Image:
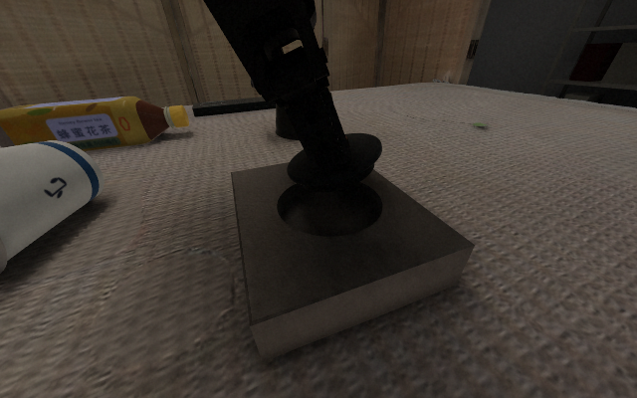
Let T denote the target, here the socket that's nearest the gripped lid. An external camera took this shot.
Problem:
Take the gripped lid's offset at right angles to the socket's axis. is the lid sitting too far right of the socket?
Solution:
yes

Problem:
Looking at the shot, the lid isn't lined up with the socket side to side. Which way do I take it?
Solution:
Left

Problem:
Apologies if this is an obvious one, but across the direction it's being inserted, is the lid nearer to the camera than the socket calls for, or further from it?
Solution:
further

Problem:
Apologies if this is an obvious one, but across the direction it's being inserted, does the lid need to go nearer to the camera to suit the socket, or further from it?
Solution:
nearer

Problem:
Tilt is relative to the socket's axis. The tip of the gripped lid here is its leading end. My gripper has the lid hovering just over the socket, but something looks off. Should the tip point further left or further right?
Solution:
Further left.

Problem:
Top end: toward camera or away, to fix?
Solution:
away

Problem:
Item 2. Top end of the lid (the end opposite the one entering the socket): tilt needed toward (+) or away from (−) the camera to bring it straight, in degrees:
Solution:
-2°
